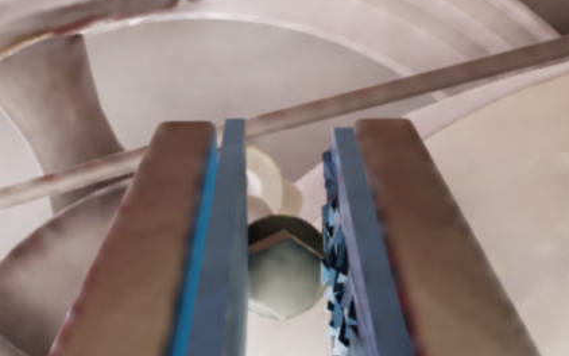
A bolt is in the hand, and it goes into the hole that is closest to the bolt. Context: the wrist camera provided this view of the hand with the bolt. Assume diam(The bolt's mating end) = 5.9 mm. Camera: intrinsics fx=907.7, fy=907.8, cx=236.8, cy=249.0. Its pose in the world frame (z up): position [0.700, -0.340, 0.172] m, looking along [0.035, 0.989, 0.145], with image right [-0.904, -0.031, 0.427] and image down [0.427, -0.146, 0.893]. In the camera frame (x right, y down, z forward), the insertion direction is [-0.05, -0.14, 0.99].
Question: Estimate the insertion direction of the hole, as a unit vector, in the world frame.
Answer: [0.02, 1.00, 0.00]
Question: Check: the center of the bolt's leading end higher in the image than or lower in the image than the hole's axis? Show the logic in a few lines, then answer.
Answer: Leading end at (250, 214), hole at (238, 190)
Gap along the axis ≈ 11.1 mm
Pushed straight in, it lands at (245, 207)
Its miss has a component of 17.6 px down in the image
Scale that way ≈ 6.17 px/mm
Offset = 17.6 / 6.17 = 2.9 mm
Answer: lower
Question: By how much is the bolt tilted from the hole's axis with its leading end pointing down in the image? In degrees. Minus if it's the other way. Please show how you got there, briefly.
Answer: Leading end at (250, 214)
30 mm back along its center line: (274, 258)
If it were straight, that would be at (267, 239)
The difference has a component of 19.3 px down in the image
At about 8.44 px/mm, that's 19.3 / 8.44 = 2.3 mm
Its rear end leans asin(2.3 / 30) = 4° that way, so its leading end points up in the image
Answer: -4
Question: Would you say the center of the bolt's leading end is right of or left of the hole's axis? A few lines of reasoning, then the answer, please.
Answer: Leading end at (250, 214), hole at (238, 190)
Gap along the axis ≈ 11.1 mm
Pushed straight in, it lands at (245, 207)
Its miss has a component of 7.0 px right
Scale that way ≈ 6.17 px/mm
Offset = 7.0 / 6.17 = 1.1 mm
Answer: right
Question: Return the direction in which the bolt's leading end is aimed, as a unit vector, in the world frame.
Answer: [0.02, 1.00, -0.08]
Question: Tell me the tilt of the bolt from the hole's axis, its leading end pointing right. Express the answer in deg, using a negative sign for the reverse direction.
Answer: -2
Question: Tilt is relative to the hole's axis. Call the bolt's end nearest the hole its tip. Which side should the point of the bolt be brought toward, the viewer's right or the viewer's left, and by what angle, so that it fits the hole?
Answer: The viewer's right, 2°
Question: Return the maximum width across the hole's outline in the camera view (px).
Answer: 40 px
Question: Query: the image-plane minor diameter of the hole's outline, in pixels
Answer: 40 px
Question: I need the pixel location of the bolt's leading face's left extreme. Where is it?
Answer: (230, 214)
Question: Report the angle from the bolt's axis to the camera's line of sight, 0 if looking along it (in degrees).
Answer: 11°
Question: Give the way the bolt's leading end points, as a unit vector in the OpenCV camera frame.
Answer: [-0.08, -0.21, 0.97]
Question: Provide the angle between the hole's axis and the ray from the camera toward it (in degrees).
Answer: 5°
